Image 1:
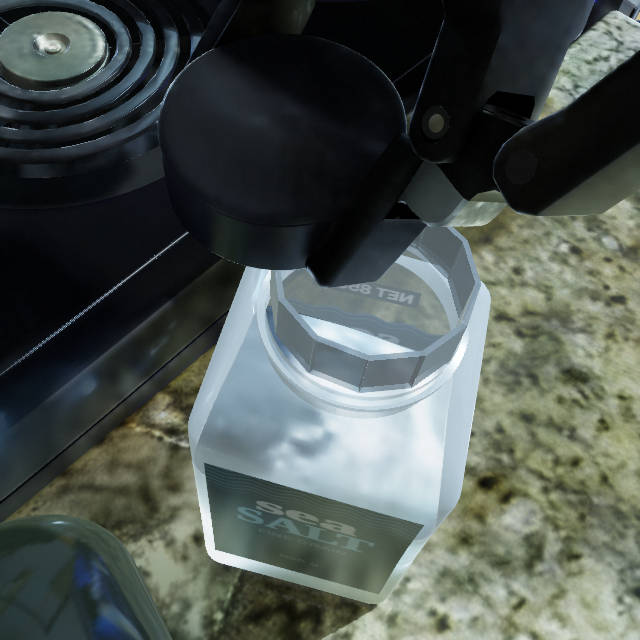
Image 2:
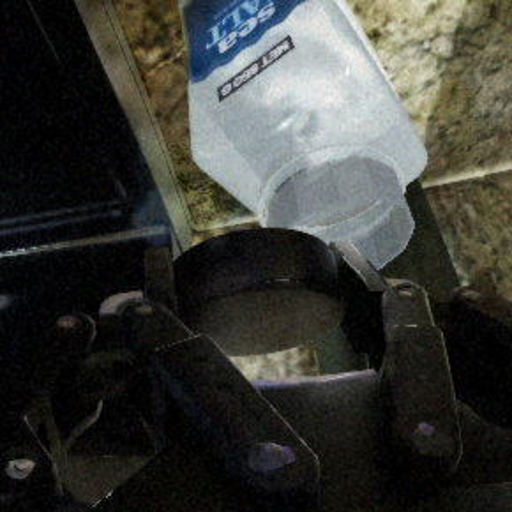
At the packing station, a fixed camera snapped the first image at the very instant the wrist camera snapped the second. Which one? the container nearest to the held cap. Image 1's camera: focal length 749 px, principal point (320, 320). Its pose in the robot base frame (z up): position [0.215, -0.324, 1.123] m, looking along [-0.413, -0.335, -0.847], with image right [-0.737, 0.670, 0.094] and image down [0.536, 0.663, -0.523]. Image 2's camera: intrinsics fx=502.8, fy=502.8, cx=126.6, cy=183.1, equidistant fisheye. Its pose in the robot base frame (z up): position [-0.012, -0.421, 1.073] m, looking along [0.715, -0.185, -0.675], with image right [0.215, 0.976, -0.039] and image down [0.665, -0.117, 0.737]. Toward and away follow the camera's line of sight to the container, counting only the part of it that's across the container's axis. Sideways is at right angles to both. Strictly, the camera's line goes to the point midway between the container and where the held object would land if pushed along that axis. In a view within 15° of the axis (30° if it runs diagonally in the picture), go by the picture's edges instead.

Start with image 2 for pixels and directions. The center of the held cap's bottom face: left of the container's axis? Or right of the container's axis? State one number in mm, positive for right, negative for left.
-32
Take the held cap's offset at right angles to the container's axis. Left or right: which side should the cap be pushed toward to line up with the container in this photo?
right
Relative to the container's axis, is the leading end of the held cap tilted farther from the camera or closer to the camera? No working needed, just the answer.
Closer
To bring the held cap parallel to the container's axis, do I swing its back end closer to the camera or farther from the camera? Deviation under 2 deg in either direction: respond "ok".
Closer
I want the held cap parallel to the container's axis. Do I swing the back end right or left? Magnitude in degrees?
1 deg right
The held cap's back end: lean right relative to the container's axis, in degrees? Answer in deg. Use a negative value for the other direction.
-1
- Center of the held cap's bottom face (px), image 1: (282, 175)
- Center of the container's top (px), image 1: (377, 268)
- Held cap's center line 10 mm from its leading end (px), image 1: (282, 146)
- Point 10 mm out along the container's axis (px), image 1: (384, 242)
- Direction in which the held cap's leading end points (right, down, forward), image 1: [-0.04, 0.48, 0.88]
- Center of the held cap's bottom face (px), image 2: (251, 273)
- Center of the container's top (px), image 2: (345, 244)
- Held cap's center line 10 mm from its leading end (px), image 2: (255, 301)
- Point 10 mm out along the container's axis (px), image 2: (351, 270)
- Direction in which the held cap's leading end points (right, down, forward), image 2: [0.02, -0.78, 0.62]
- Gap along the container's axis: 5 mm
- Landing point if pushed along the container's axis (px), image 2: (250, 260)
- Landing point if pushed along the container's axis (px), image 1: (281, 189)
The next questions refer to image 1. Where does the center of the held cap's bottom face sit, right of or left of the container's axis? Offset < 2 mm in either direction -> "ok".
Left
